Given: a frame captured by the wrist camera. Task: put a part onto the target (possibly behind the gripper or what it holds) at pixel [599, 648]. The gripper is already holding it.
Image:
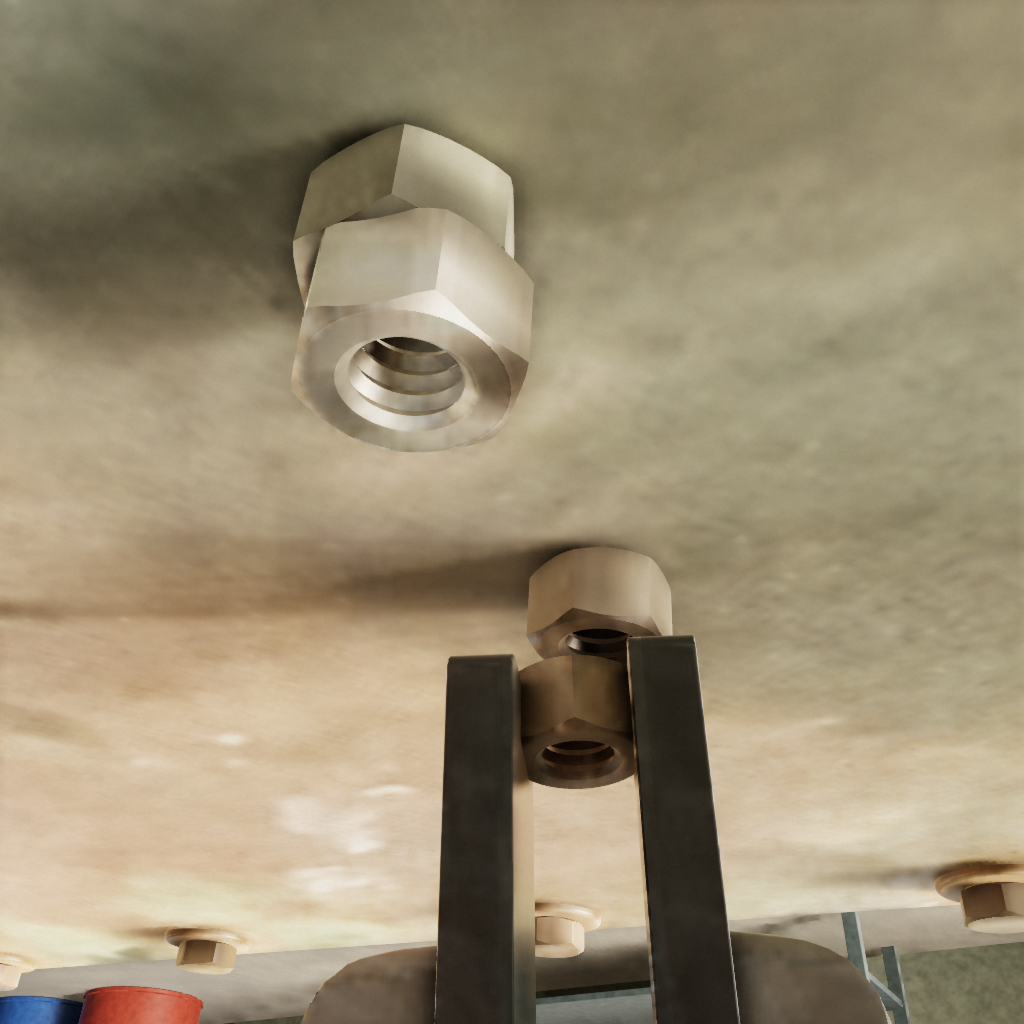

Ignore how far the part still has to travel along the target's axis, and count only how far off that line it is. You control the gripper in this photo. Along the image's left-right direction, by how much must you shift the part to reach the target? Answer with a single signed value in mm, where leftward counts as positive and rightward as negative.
-2.6 mm
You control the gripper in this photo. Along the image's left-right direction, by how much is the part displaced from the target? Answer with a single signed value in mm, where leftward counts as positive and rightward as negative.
+2.6 mm
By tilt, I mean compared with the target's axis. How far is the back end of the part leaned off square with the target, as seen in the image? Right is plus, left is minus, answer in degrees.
3.5°
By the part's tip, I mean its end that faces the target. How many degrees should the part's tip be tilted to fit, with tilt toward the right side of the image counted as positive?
3.5°
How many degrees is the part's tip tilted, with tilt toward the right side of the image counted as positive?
-3.5°
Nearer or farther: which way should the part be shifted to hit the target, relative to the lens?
Nearer
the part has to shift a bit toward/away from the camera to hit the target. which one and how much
toward, 3.5 mm
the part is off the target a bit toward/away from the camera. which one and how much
away, 3.5 mm
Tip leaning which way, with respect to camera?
Away from the camera.
